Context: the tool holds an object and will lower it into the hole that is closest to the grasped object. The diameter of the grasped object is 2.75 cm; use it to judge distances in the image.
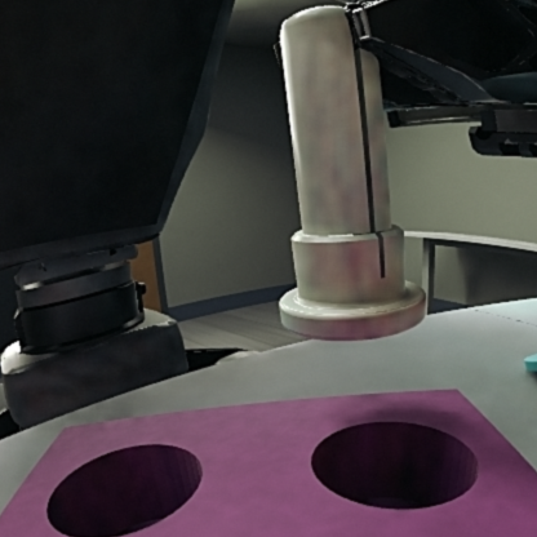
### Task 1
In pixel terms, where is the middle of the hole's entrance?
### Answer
[395, 458]
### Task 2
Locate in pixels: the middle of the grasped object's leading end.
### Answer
[354, 319]
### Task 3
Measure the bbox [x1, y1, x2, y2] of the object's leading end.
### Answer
[283, 299, 425, 347]
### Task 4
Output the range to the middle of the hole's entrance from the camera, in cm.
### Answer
8.2 cm
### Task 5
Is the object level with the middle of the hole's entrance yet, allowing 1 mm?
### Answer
No
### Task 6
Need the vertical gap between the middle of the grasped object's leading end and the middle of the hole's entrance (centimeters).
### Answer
2.23 cm
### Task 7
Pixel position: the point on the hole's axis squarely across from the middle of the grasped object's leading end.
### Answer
[400, 339]
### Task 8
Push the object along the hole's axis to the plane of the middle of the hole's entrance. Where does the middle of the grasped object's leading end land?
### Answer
[354, 423]
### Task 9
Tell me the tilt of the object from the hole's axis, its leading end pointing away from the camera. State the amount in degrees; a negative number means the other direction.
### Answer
6.7
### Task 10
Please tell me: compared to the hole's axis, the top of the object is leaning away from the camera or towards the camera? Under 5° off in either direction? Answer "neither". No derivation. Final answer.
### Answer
Towards
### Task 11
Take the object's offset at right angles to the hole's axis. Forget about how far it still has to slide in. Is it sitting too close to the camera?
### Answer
No
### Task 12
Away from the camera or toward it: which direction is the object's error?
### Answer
Away from the camera.
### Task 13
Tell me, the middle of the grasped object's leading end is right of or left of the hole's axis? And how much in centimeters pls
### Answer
Left, 0.82 cm
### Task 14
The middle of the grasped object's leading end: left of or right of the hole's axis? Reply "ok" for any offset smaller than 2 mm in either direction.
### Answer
Left
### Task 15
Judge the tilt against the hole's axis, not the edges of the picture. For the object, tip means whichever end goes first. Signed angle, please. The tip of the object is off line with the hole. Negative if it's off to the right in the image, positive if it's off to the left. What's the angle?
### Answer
-2.9°
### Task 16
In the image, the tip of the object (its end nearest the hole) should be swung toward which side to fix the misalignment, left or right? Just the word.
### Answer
left
